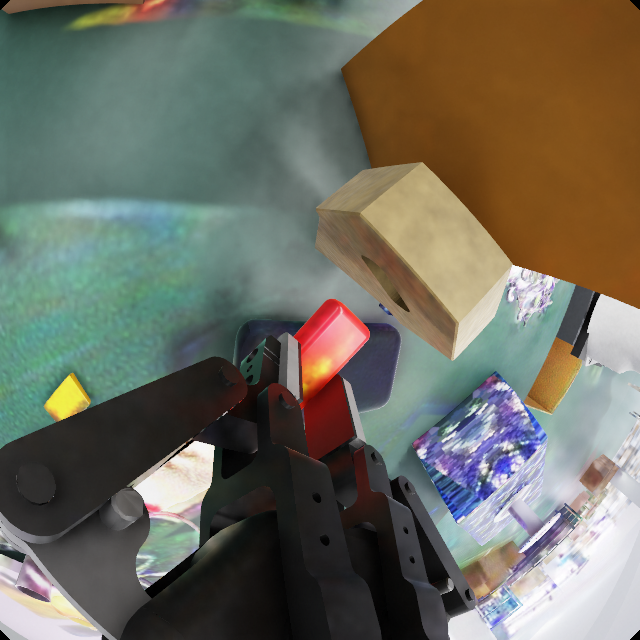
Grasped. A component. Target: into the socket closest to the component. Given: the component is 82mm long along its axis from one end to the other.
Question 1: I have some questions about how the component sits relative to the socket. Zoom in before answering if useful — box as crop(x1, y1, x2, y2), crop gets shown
crop(250, 220, 430, 400)
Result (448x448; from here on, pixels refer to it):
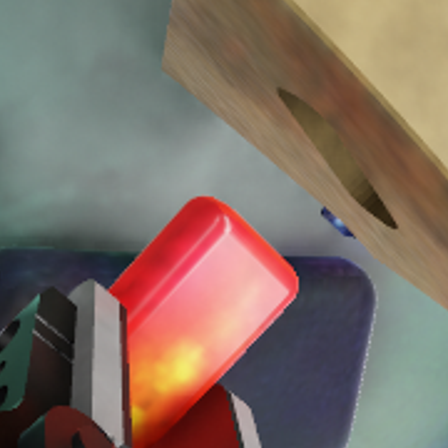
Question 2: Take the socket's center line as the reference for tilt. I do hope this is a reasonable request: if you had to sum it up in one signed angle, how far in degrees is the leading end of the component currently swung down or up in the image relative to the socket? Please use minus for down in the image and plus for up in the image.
+5°
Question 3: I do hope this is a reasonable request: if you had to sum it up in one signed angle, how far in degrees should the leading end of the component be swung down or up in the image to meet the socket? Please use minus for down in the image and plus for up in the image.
-5°
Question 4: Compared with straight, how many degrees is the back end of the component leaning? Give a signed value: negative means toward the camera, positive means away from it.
+3°
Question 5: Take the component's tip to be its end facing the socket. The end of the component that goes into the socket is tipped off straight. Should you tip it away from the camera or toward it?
away
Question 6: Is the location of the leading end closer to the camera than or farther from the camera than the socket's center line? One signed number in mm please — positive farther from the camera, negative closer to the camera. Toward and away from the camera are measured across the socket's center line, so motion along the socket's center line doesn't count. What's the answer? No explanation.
+3.8
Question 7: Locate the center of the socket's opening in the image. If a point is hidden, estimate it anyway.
[338, 160]
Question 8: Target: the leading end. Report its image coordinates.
[258, 234]
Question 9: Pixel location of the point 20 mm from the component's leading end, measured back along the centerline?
[177, 322]
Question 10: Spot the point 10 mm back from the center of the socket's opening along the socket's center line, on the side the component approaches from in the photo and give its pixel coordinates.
[294, 201]
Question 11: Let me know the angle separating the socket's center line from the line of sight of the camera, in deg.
77
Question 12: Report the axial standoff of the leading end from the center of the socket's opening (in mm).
17.6
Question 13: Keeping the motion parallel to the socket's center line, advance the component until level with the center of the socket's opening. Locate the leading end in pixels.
[335, 163]
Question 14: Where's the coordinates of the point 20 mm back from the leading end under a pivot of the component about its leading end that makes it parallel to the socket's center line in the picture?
[169, 315]
